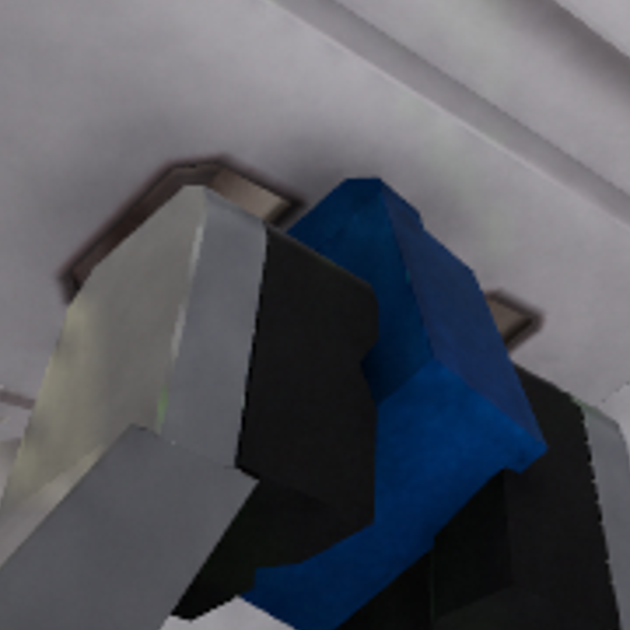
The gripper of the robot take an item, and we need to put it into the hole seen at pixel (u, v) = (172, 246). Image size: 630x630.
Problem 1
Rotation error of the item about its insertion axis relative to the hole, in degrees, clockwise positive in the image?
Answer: +7

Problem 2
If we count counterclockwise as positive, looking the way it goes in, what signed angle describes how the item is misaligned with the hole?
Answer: -7°

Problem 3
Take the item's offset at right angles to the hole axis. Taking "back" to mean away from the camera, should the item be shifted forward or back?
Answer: back

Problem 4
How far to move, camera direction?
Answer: 1 mm away from the camera.

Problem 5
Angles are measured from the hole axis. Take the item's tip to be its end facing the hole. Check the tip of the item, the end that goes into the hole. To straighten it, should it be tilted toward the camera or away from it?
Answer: Toward the camera

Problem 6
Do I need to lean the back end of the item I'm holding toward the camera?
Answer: No.

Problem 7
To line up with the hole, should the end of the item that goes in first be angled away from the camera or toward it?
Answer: toward

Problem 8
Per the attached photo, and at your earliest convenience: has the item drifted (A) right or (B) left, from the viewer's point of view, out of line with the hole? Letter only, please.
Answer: A

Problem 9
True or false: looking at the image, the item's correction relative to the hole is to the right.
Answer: False
